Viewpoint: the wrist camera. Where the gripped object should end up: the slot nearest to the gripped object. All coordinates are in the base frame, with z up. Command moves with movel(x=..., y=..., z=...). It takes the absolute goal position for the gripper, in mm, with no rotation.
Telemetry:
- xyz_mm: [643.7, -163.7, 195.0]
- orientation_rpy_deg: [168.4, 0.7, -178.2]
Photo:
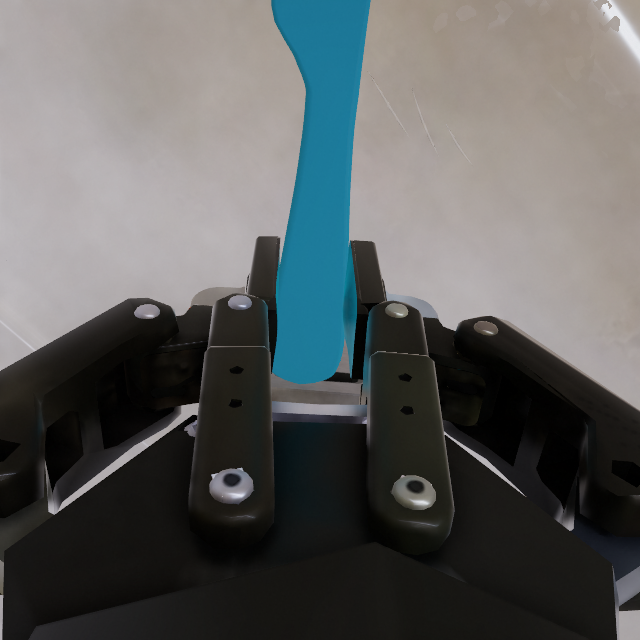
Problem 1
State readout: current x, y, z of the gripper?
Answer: [643.7, -163.7, 195.0]

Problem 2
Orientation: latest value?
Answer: [168.4, 0.7, -178.2]
